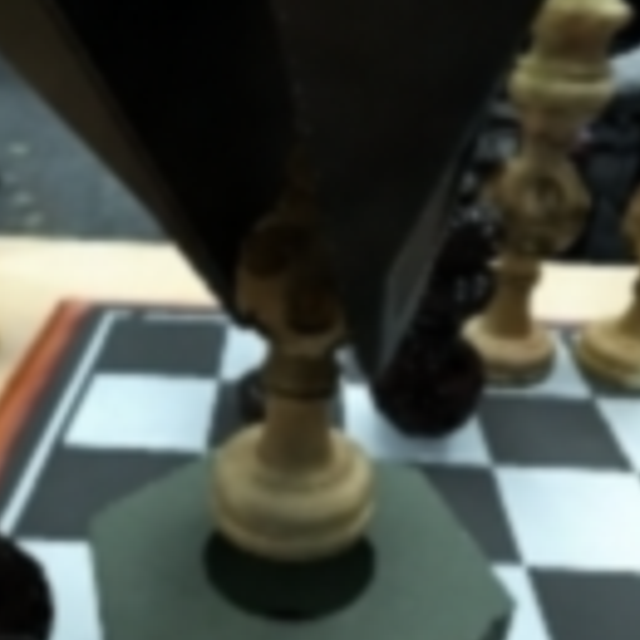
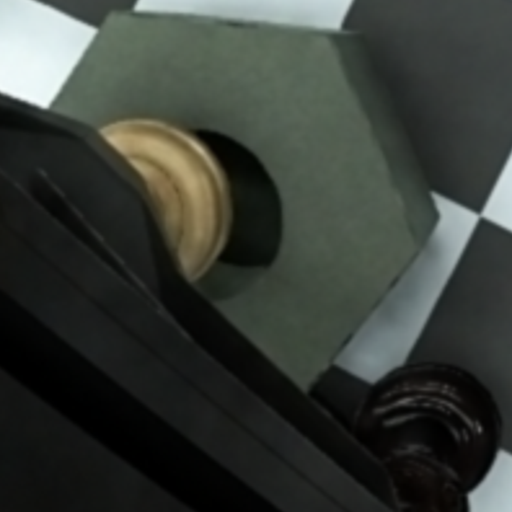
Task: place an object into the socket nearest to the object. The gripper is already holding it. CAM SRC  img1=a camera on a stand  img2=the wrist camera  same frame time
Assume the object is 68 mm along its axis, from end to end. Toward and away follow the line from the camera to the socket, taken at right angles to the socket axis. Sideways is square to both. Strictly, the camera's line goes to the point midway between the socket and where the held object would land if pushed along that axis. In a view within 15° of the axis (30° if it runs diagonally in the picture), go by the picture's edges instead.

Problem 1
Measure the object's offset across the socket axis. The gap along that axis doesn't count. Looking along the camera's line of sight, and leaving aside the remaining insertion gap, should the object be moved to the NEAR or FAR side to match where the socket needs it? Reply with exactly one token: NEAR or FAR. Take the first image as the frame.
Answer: NEAR
